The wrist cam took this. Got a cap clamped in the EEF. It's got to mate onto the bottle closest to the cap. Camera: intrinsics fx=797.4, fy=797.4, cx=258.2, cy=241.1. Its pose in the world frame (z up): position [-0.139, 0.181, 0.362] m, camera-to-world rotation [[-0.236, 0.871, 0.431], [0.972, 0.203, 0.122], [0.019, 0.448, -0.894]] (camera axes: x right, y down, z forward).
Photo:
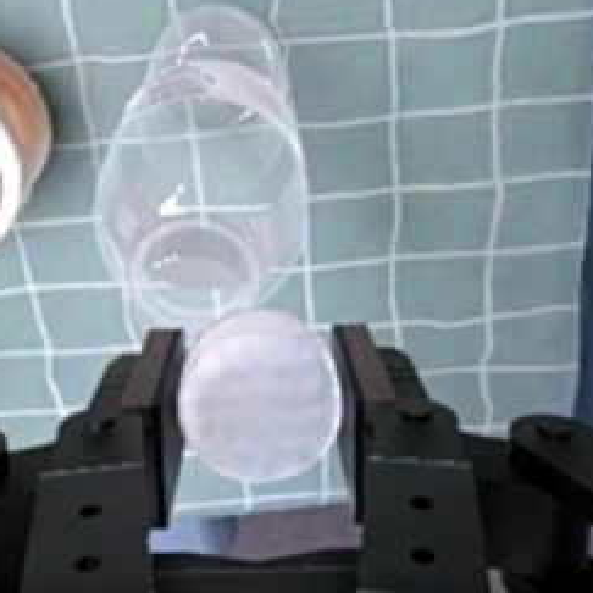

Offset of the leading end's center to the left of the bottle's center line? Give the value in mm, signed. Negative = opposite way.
-14.7
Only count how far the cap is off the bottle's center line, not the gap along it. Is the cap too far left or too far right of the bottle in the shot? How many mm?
Right, 14.7 mm
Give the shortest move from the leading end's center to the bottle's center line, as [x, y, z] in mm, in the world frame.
[0.1, -14.9, 0.0]
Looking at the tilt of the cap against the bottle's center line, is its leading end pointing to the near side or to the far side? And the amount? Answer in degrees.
13 degrees to the far side
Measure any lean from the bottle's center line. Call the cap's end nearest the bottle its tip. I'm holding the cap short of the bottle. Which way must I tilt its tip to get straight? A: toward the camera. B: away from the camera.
A
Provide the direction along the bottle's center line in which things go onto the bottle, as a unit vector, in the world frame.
[0.00, 0.00, -1.00]
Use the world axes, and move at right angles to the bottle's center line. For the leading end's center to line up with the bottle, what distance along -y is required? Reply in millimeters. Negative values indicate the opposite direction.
14.9
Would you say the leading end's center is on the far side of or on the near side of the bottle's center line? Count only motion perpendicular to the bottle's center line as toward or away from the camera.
far side
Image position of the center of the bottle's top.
(191, 307)
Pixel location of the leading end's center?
(259, 381)
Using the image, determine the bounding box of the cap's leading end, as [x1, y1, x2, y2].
[182, 308, 335, 450]
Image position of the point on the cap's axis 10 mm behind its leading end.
(259, 402)
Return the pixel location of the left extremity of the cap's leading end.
(182, 378)
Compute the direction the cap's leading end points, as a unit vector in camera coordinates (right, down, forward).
[-0.01, -0.23, 0.97]
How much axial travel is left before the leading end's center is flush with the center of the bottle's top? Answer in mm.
22.4 mm
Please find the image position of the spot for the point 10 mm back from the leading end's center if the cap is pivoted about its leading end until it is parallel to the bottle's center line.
(260, 413)
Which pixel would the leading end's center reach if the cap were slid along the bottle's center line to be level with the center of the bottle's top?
(257, 320)
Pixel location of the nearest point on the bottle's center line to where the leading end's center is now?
(185, 367)
